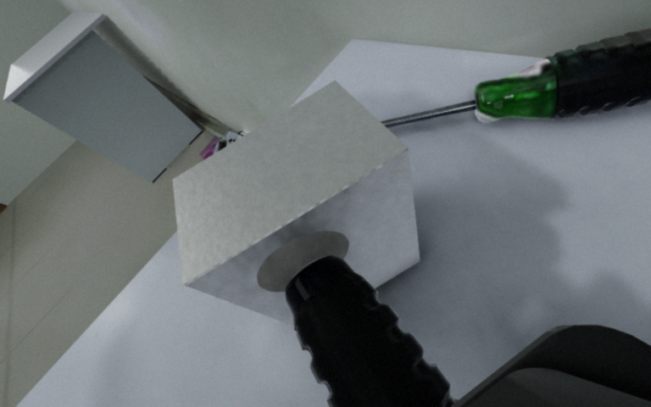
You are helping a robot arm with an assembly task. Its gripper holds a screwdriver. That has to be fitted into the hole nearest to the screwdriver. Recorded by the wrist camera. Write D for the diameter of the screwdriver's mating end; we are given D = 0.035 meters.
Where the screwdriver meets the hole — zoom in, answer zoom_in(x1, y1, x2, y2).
zoom_in(210, 137, 480, 407)
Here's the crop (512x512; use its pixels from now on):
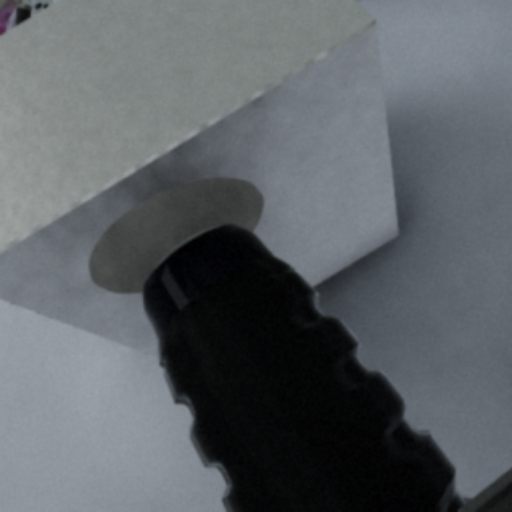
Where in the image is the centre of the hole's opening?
[181, 240]
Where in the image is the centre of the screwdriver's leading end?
[187, 251]
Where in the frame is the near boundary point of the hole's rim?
[159, 192]
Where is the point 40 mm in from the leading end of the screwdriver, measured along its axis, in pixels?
[305, 434]
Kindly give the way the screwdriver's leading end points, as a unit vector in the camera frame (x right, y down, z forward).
[-0.55, -0.68, 0.48]
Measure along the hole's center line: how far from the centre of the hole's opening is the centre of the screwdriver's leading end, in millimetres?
1 mm
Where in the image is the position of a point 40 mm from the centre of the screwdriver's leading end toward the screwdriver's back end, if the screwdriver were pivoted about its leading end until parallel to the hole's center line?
[277, 451]
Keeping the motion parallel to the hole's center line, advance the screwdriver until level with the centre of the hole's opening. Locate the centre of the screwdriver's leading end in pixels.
[185, 246]
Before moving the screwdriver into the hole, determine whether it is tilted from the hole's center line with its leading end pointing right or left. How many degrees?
left, 8°
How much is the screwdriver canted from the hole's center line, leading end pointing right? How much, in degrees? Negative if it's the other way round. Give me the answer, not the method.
-8
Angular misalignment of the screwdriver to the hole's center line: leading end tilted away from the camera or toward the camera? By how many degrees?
toward, 7°
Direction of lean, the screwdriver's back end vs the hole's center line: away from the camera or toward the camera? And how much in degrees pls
away, 7°
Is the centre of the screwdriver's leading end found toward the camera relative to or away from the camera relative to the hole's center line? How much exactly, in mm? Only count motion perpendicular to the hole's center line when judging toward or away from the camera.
away, 3 mm
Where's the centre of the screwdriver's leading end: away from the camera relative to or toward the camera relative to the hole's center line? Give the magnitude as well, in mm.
away, 3 mm
